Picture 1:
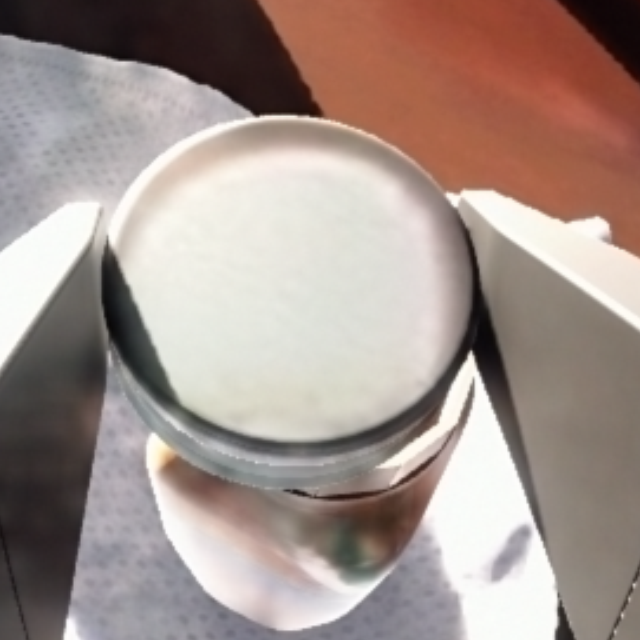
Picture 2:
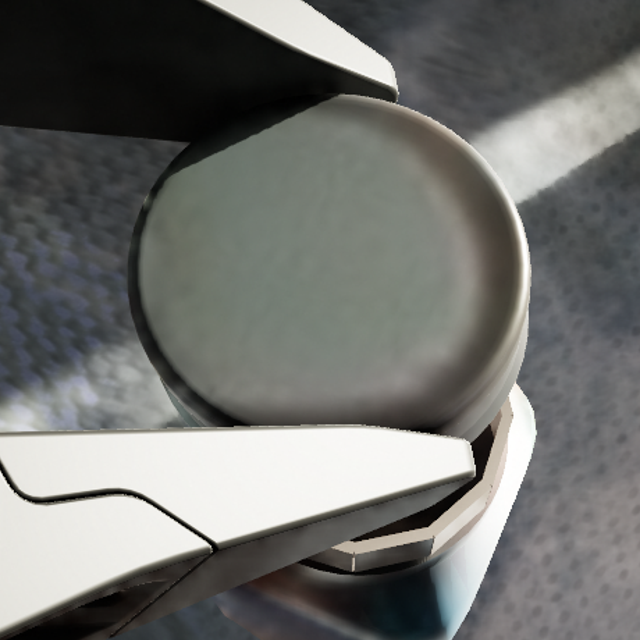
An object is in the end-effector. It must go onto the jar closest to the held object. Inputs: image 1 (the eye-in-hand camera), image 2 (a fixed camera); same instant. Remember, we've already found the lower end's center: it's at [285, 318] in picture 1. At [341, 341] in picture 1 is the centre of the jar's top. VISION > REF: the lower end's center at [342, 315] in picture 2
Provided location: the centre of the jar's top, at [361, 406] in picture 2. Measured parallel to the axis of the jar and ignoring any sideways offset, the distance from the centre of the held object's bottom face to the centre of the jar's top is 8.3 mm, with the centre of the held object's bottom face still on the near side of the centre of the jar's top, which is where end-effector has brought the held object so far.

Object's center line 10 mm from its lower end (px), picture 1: [292, 280]
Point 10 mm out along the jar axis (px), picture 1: [352, 301]
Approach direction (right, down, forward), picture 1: [-0.01, 0.54, 0.84]
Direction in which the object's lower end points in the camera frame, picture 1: [-0.01, 0.47, 0.88]
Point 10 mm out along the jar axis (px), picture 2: [362, 374]
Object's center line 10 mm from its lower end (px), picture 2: [333, 276]
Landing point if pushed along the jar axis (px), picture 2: [342, 345]
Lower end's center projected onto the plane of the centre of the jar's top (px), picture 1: [279, 349]
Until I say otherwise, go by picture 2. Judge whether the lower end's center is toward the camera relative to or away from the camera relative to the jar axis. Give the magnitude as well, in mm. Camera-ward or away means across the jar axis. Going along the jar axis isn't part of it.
Away, 8 mm
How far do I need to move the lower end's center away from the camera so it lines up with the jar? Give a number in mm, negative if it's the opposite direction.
-8
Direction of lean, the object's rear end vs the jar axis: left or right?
Left
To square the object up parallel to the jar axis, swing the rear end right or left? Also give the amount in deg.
Right, 5°
